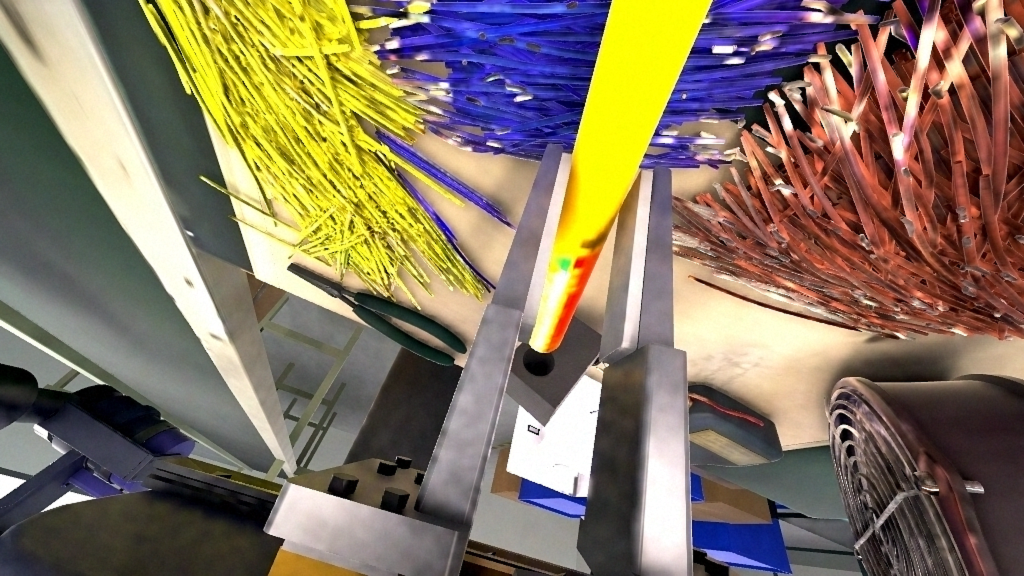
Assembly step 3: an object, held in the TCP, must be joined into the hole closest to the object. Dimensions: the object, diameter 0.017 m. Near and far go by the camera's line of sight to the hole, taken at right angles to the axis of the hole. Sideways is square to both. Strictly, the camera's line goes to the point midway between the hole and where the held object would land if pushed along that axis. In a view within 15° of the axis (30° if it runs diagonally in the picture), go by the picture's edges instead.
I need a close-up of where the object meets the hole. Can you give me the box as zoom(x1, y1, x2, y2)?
zoom(490, 250, 700, 460)
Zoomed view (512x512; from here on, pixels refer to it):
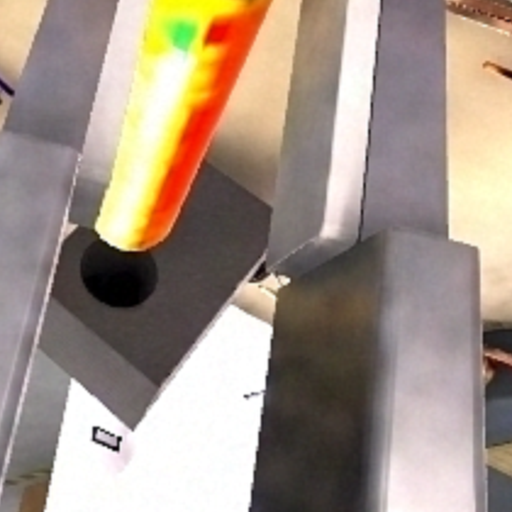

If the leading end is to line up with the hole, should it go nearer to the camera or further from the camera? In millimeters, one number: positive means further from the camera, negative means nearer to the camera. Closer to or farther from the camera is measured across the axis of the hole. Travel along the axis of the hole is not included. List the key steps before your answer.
Leading end at [128, 216], hole at [118, 270]
Gap along the axis ≈ 33.0 mm
Pushed straight in, it lands at [103, 288]
Its miss has a component of 22.1 px nearer to the camera
Scale that way ≈ 3.87 px/mm
Offset = 22.1 / 3.87 = 5.7 mm
Answer: 5.7

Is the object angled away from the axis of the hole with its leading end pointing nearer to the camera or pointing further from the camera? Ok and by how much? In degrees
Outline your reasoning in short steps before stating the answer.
If it were straight, the object would be seen about 32° from end-on
It's seen about 31° from end-on
Its rear end leans 32 - 31 = 1° nearer to the camera, so its leading end points further from the camera
Answer: 1° further

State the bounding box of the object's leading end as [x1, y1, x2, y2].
[89, 181, 168, 253]

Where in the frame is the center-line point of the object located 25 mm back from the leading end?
[153, 146]

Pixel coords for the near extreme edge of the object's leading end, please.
[116, 250]

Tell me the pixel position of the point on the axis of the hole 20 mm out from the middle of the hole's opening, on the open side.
[134, 228]

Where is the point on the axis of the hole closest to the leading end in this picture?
[145, 197]
